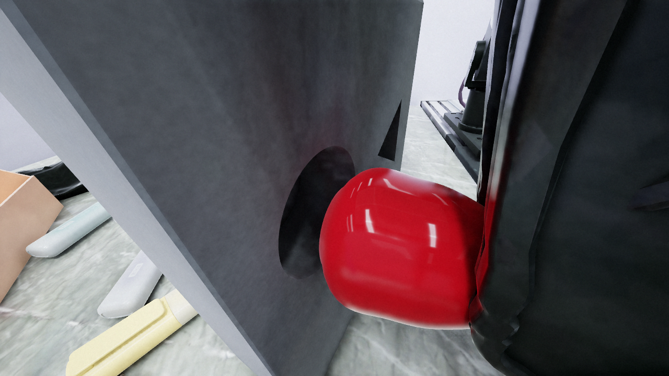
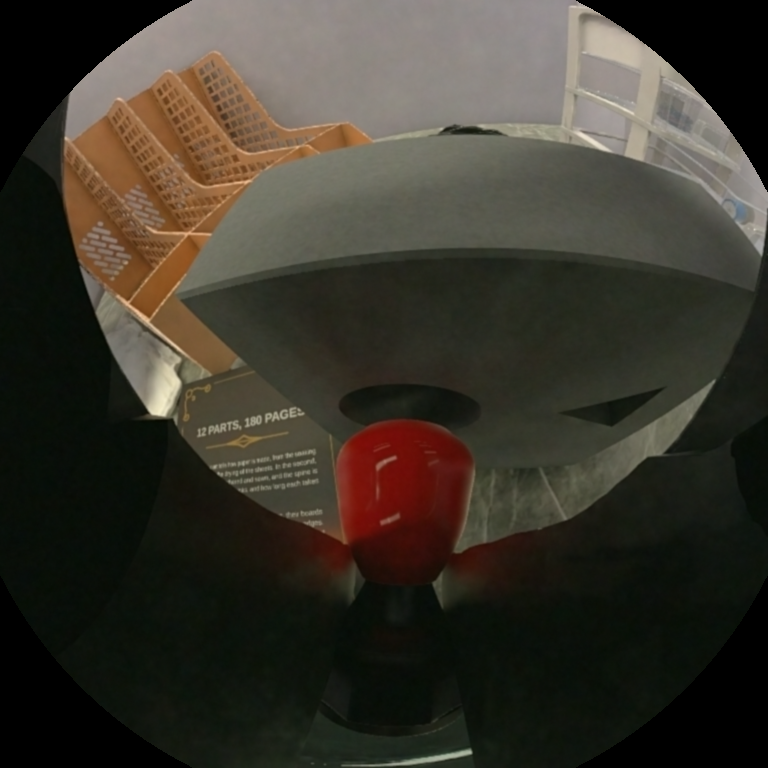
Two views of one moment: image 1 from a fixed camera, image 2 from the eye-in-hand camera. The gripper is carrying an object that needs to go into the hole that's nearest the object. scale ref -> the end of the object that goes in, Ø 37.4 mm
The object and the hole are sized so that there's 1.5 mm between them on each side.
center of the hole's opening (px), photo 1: (326, 212)
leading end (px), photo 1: (338, 226)
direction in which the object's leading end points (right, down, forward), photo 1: [-0.87, -0.16, 0.47]
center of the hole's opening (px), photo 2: (409, 414)
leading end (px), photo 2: (407, 432)
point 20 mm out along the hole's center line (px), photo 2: (405, 485)
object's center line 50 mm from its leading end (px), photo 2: (396, 611)
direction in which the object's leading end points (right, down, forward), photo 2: [0.07, -0.86, 0.50]
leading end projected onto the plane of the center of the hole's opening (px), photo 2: (408, 417)
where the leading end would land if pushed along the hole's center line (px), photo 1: (325, 221)

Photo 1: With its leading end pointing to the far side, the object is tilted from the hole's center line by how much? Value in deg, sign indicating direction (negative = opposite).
3

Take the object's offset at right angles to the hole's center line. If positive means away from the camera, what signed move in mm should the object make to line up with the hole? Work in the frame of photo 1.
-1.6 mm

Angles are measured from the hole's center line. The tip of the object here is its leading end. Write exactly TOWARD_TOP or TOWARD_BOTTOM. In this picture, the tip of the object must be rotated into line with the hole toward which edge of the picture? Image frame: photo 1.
TOWARD_TOP

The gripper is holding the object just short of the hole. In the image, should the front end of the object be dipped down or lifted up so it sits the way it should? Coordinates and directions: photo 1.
up
